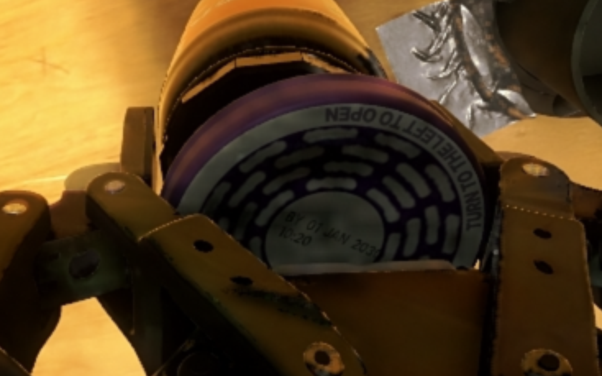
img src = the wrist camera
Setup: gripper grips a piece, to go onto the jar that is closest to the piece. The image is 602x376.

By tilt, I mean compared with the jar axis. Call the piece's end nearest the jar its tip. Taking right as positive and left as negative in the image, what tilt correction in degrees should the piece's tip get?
7°
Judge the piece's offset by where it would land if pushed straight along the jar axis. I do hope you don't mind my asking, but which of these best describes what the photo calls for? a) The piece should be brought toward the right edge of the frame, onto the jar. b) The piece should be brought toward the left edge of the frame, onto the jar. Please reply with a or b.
b
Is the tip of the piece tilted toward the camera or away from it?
toward
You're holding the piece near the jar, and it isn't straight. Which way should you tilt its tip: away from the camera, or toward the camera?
away
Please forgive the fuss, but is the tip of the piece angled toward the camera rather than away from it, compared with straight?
Yes
